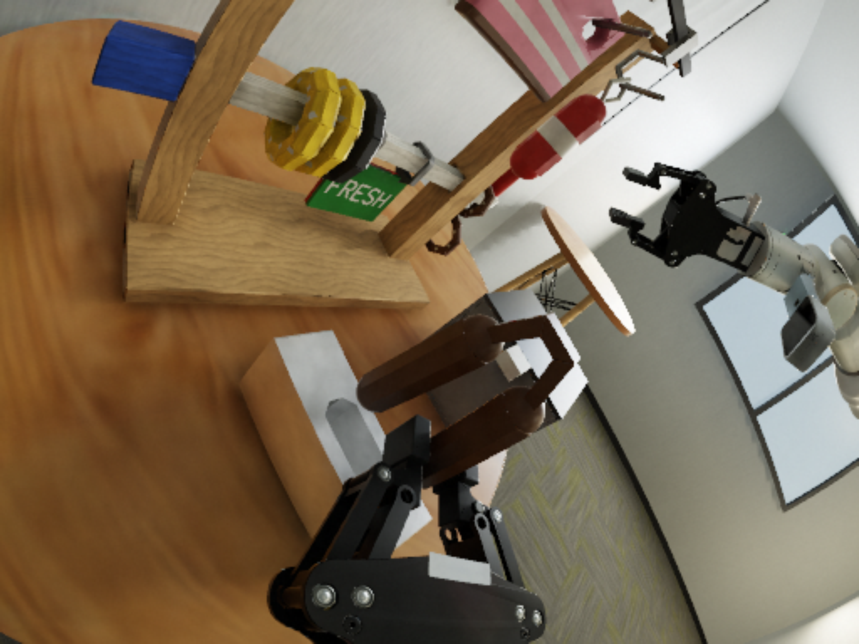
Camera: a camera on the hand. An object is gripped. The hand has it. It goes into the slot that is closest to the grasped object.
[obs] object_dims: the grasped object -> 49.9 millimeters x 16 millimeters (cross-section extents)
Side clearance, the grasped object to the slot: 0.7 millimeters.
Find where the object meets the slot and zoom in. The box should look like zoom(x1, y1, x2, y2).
zoom(230, 210, 660, 640)
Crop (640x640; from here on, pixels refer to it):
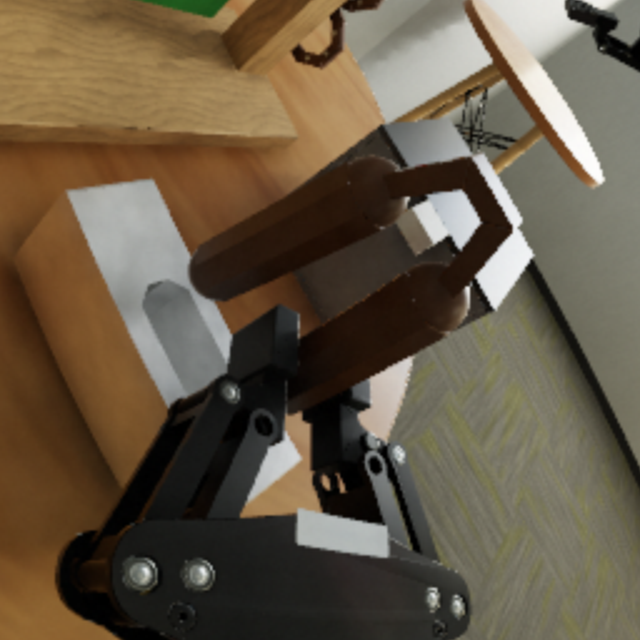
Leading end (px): x=229, y=338
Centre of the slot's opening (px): x=201, y=366
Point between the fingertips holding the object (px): x=300, y=347
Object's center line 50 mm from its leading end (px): x=376, y=260
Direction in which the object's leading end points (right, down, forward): [-0.70, 0.51, 0.50]
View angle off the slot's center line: 39.2 deg
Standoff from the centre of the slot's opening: 6.8 mm
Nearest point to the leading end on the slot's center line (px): x=216, y=358
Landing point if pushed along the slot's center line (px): x=215, y=346
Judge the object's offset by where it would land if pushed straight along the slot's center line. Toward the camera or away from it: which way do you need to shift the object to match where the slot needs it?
Toward
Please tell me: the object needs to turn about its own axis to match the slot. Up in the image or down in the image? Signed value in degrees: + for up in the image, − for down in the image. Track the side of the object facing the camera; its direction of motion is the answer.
+1.8
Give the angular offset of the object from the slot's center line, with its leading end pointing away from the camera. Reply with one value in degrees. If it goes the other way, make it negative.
-1.8
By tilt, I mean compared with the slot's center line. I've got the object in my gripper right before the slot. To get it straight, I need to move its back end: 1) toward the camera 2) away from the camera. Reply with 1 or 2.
1
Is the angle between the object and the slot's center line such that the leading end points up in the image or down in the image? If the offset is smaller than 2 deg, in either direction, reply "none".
none
